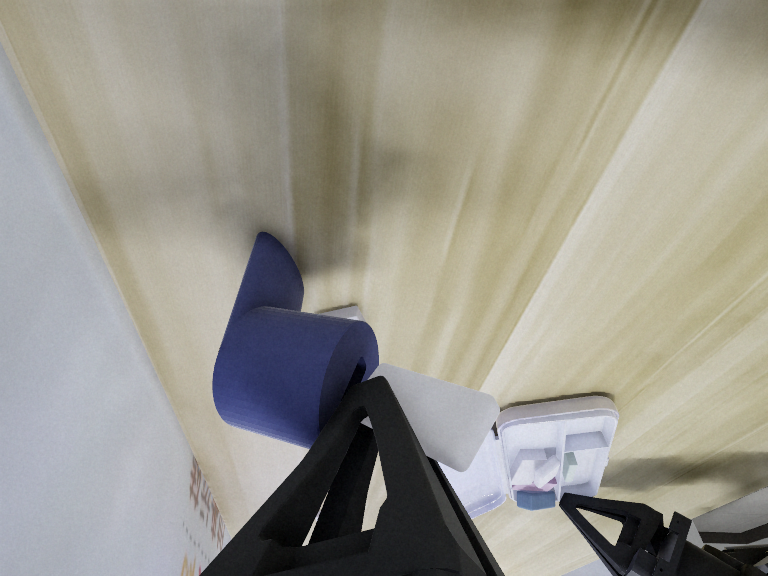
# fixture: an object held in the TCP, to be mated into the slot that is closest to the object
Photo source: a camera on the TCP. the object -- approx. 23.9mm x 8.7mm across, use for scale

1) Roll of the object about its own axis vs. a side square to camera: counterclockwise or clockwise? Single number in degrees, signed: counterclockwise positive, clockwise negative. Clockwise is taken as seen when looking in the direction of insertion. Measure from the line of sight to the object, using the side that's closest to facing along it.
-23
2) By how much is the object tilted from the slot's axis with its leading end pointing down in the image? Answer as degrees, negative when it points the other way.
-6
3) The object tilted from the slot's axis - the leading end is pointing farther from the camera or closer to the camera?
farther
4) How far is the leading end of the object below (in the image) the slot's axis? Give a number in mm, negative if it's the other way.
-0.2
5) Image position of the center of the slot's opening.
(353, 386)
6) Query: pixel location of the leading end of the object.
(367, 389)
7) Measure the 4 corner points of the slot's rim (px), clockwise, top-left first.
(361, 353), (367, 367), (344, 421), (336, 409)
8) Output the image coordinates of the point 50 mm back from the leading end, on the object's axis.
(474, 431)
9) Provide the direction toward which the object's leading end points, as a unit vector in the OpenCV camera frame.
[-0.66, -0.06, 0.75]
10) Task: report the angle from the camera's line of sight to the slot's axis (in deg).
66°
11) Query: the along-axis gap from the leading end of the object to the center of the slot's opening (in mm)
6.3 mm
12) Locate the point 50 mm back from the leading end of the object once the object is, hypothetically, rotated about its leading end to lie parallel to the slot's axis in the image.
(501, 418)
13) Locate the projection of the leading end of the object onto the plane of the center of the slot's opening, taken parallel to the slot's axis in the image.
(352, 386)
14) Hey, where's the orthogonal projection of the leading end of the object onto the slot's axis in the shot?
(367, 390)
